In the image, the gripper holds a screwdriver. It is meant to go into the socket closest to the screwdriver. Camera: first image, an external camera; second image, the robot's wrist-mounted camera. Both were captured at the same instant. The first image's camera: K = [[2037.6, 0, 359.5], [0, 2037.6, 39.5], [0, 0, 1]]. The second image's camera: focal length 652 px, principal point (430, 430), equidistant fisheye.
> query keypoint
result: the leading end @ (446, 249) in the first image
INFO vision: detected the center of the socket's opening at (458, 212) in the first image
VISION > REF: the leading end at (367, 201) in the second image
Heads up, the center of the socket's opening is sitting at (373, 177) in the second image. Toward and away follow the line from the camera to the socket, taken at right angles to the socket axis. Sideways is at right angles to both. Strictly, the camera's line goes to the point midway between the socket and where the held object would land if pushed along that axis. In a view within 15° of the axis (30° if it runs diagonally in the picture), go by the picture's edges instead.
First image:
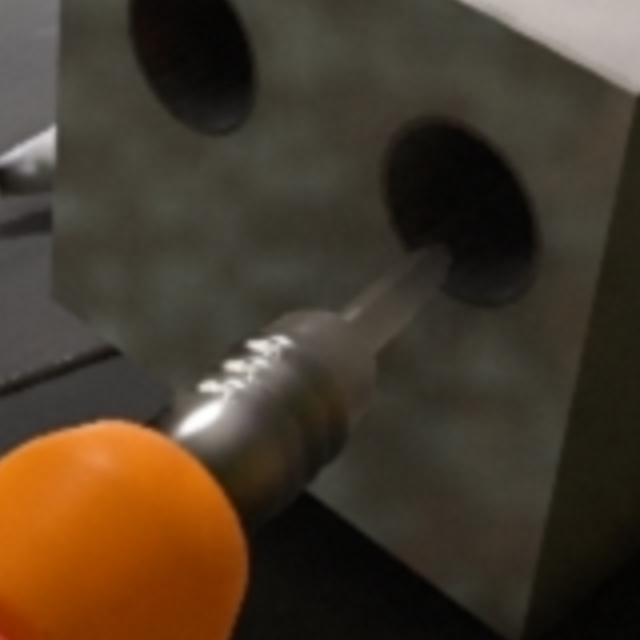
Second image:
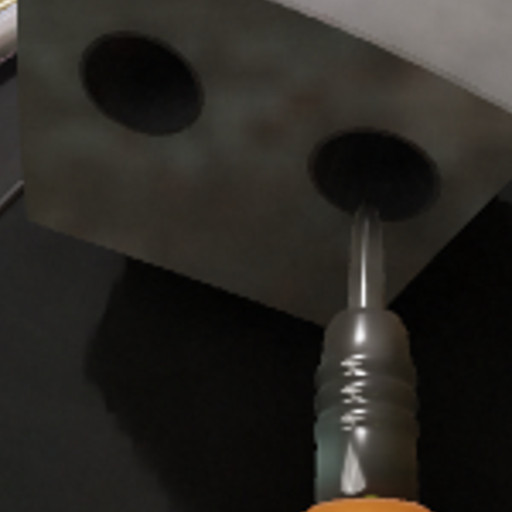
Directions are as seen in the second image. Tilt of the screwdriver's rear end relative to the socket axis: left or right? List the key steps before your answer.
Leading end at (367, 201)
30 mm back along its center line: (366, 459)
If it were straight, that would be at (301, 450)
The difference has a component of 65.3 px right
At about 10.96 px/mm, that's 65.3 / 10.96 = 6.0 mm
Its rear end leans asin(6.0 / 30) = 12° that way, so its leading end points left
Answer: Right

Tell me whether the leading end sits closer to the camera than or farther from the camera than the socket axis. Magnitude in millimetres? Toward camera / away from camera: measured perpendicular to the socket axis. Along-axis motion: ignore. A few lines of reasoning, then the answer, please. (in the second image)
The second image: leading end at (367, 201), socket at (373, 177)
The first image: leading end at (446, 249), socket at (458, 212)
Let g be the gap along the axis, d the offset away from the second image's camera, and s the offset to the right in the second image
s ≈ 0.1 mm
In the second image it looks 2.7 mm out along the axis: 0.74 g + 0.68 d = 2.7
In the first image it looks 1.8 mm across the axis (down is positive): 0.77 d + 0.64 s = 1.8
Solving: g = 1.6 mm, d = 2.3 mm
Answer: 2.3 mm farther

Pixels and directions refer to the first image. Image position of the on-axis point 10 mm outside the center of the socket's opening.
(366, 269)

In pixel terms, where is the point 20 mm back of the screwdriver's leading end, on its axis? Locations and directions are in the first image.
(298, 387)

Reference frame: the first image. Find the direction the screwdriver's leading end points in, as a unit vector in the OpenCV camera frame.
[0.51, -0.36, 0.78]

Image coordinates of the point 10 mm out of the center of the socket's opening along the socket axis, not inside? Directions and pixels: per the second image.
(353, 246)

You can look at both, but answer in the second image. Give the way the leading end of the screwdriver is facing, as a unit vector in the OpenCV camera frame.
[-0.04, -0.94, 0.34]

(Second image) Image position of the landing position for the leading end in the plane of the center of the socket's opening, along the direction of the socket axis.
(370, 191)

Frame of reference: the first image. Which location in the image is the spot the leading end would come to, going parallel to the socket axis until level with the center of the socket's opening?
(460, 241)
